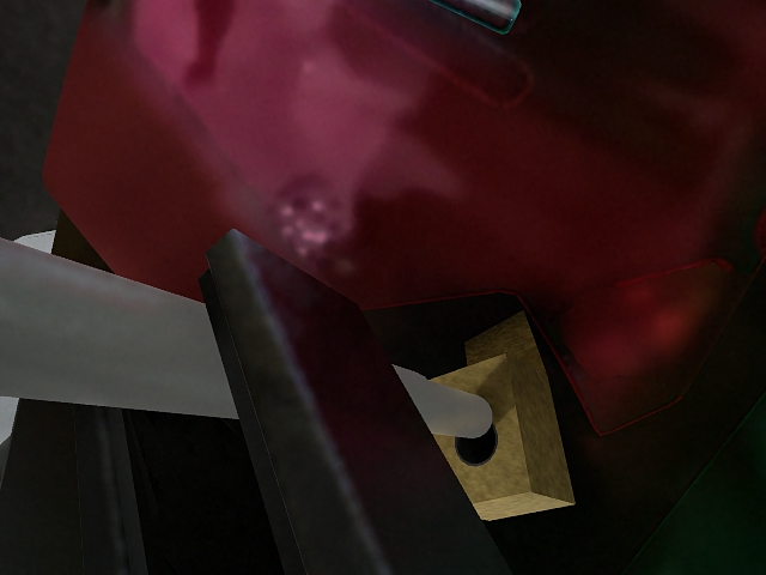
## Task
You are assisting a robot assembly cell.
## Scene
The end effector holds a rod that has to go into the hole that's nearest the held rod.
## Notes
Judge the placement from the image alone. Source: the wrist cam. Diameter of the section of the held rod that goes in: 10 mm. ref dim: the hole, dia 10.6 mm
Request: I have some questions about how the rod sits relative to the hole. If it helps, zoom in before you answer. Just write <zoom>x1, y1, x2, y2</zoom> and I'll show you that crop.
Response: <zoom>350, 340, 510, 500</zoom>
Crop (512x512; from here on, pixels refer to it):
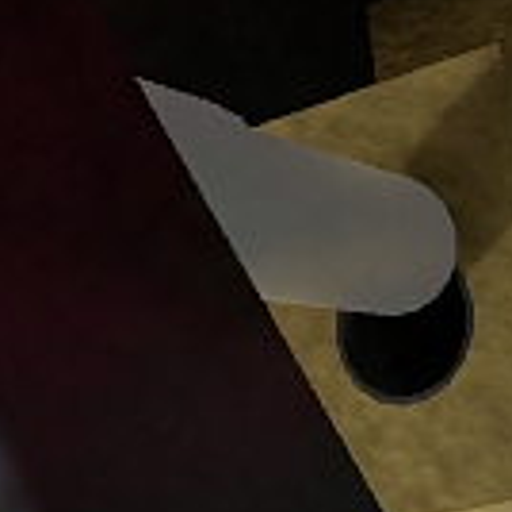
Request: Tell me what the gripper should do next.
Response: Swing the rod's rear end 4 deg toward the top of the picture and 15 deg to the far side, pivoting on its leading end. Move the rod 5.0 mm toward the bottom of the picture and 1.9 mm to the near side. Then slide it straight in.
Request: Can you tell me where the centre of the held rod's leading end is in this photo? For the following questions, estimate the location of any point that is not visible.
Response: [395, 245]
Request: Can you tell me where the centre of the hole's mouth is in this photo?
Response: [402, 322]
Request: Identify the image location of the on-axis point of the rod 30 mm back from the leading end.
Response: [233, 211]
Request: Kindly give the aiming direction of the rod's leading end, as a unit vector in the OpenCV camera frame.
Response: [0.45, 0.25, 0.86]
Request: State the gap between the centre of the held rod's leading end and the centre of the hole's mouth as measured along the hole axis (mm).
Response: 1.2 mm
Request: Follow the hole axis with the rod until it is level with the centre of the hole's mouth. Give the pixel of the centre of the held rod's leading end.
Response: [403, 249]
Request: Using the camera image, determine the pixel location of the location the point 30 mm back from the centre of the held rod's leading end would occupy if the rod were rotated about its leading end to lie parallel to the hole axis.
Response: [143, 144]
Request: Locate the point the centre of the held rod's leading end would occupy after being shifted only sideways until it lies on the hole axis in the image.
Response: [394, 319]
